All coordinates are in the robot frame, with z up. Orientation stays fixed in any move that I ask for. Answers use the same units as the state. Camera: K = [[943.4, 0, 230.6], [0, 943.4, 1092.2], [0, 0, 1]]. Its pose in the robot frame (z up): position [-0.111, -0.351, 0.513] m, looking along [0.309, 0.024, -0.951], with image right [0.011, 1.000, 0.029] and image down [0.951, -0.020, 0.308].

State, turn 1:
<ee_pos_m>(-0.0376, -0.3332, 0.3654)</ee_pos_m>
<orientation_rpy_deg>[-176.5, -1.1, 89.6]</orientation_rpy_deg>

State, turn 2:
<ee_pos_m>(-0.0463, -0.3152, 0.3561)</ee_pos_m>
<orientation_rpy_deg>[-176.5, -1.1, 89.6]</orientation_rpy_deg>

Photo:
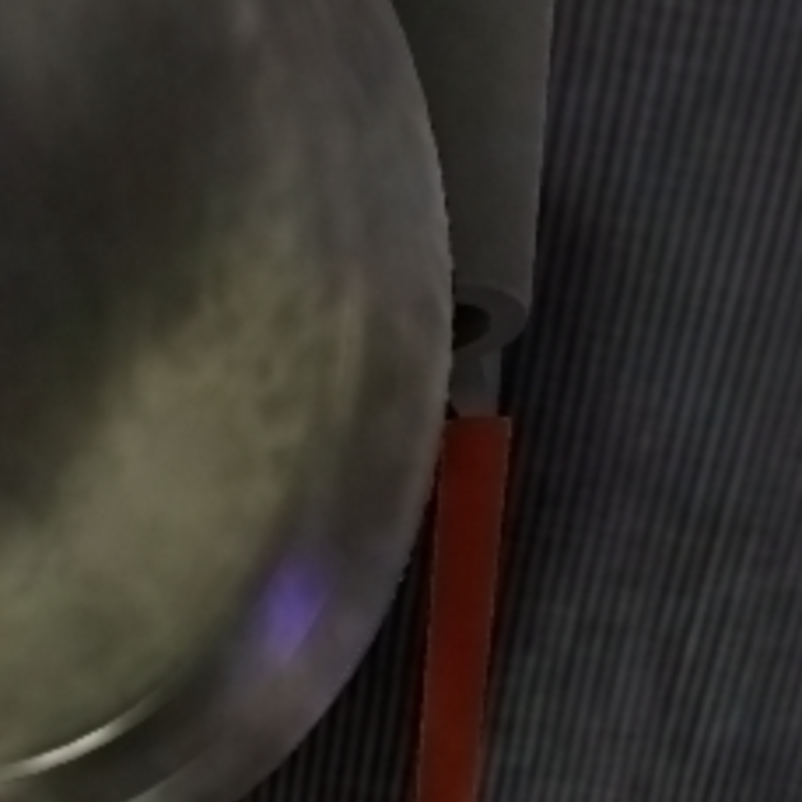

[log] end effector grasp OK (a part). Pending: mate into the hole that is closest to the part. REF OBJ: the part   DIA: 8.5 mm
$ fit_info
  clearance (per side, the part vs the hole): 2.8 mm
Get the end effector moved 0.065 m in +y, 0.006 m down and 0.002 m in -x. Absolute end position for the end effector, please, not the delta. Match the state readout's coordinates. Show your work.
Now at (-0.0463, -0.3152, 0.3561)
Move by (-0.0020, 0.0650, -0.0060)
x: -0.0463 - 0.0020 = -0.0483
y: -0.3152 + 0.0650 = -0.2502
z: 0.3561 - 0.0060 = 0.3501
So: (-0.0483, -0.2502, 0.3501)

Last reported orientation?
[-176.5, -1.1, 89.6]

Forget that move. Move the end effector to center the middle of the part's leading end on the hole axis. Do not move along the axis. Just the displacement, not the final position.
(0.0000, -0.0054, -0.0033)

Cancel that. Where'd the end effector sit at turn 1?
(-0.0376, -0.3332, 0.3654)
